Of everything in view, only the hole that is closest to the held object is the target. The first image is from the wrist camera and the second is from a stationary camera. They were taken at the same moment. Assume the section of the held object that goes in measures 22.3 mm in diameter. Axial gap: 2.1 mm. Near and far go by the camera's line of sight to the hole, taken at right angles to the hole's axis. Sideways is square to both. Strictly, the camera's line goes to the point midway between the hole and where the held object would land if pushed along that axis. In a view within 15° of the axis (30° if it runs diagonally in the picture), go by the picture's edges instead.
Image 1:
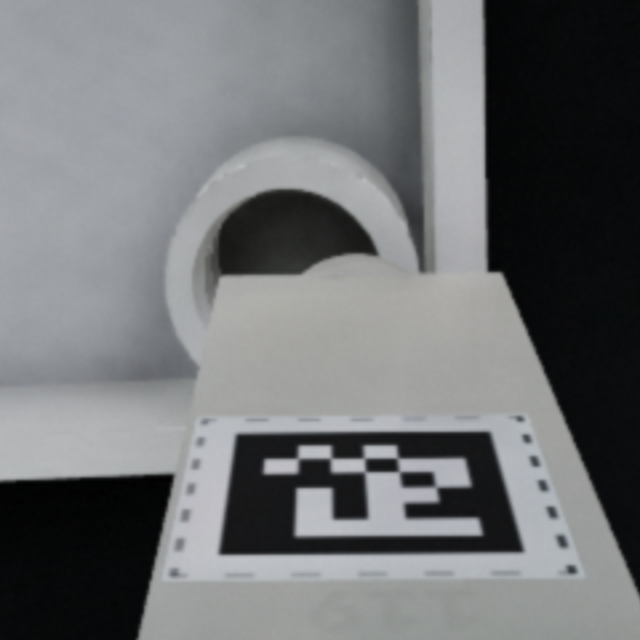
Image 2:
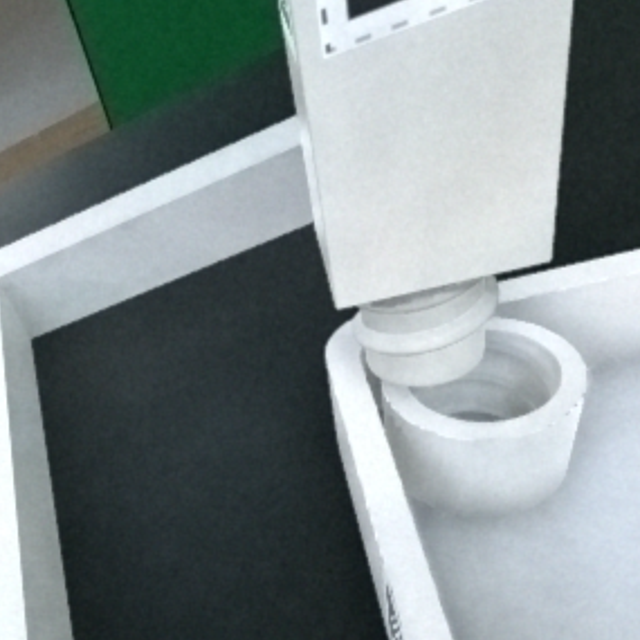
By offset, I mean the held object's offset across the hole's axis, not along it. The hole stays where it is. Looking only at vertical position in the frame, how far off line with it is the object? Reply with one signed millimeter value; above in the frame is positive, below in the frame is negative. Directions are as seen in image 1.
-5 mm
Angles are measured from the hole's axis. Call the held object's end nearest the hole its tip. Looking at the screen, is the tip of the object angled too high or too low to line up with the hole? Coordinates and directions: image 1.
Too high
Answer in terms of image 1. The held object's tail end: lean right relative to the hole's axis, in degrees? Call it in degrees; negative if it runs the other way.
1
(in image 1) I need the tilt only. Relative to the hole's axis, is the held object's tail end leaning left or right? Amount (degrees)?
1° right
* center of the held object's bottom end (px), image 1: x=355, y=328
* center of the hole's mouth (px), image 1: x=288, y=284
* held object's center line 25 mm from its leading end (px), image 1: x=360, y=402
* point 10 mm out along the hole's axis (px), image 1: x=284, y=301
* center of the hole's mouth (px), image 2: x=480, y=373
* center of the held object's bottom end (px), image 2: x=423, y=356
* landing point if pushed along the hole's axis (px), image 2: x=423, y=364
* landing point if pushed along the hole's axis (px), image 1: x=354, y=324
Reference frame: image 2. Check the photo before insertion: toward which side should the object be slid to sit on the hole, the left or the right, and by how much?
The right, 10 mm
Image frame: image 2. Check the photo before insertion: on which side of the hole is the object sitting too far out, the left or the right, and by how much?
The left, 10 mm
